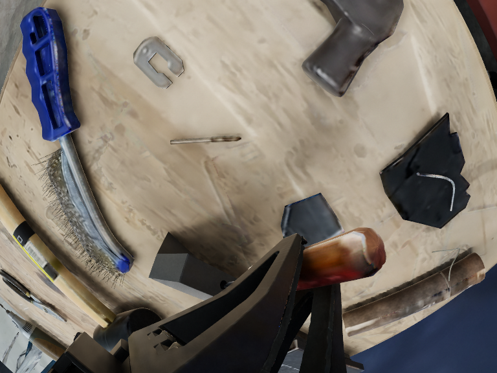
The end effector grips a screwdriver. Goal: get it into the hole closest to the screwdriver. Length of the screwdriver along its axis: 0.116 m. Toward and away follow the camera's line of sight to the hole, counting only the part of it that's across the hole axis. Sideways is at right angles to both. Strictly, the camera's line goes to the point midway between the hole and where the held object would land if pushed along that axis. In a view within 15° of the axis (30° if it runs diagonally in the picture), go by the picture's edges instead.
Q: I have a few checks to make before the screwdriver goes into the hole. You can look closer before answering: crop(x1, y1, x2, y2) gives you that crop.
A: crop(150, 230, 250, 330)
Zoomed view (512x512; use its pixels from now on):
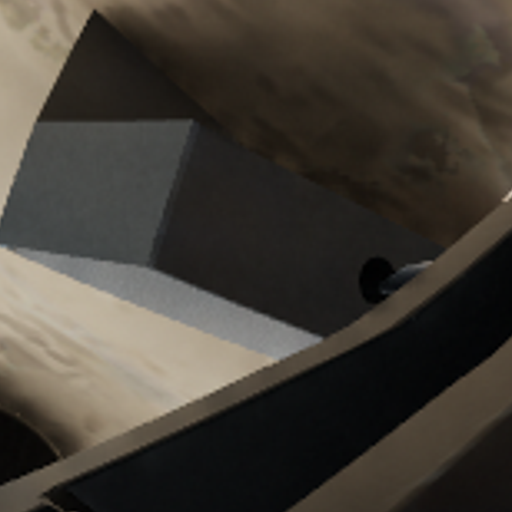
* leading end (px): (383, 287)
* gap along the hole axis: 4.8 mm
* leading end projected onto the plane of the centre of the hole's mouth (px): (358, 285)

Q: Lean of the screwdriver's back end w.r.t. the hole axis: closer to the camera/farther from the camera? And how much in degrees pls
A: Unclear from this view: somewhere between 27.0° closer and 4.0° farther. A closer look or another angle would help.

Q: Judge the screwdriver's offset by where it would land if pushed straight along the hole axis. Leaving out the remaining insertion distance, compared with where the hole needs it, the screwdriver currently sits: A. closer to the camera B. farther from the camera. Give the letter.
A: A

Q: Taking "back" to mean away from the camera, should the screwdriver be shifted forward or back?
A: back
